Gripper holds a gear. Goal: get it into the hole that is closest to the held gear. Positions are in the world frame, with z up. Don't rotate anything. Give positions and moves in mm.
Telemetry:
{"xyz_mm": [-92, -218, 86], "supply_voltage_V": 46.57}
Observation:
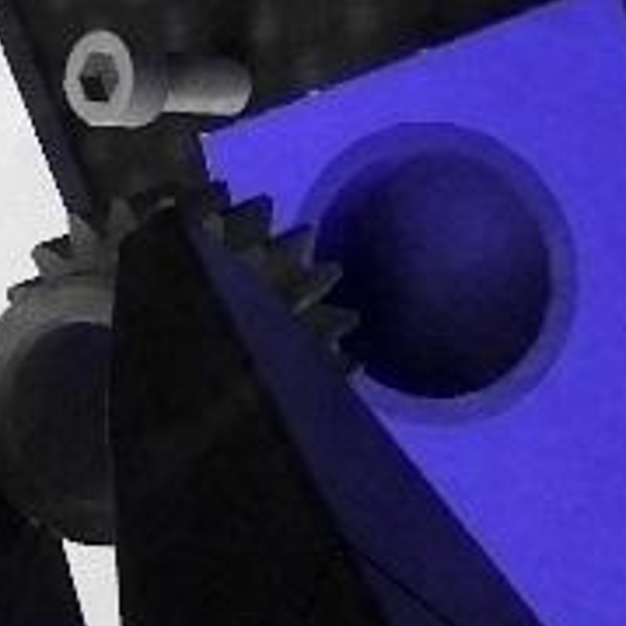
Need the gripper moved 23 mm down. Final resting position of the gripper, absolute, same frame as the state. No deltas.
[-92, -218, 63]
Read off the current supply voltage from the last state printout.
46.57 V
